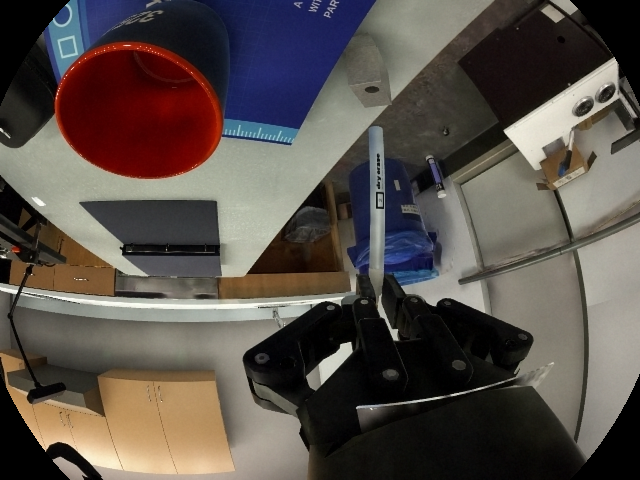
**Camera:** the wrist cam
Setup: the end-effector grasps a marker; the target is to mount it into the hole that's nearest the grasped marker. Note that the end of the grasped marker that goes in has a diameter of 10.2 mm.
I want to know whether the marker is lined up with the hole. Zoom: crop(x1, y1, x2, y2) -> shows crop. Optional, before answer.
crop(310, 60, 440, 190)
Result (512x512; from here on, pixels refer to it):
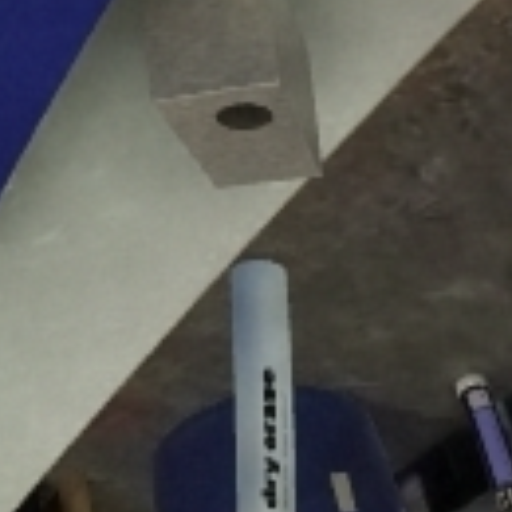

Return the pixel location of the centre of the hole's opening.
(244, 117)

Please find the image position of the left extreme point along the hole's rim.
(215, 118)

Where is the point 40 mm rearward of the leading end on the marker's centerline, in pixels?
(265, 478)

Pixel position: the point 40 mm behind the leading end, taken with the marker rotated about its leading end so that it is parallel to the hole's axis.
(267, 481)

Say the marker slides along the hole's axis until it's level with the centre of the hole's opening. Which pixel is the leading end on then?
(245, 113)

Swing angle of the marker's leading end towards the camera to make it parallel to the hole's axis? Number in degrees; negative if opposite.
4.6

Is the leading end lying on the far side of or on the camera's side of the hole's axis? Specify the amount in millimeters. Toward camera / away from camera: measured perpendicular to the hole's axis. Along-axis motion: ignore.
Camera's side, 1.6 mm

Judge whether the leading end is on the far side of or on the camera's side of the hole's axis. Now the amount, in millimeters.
Camera's side, 1.6 mm
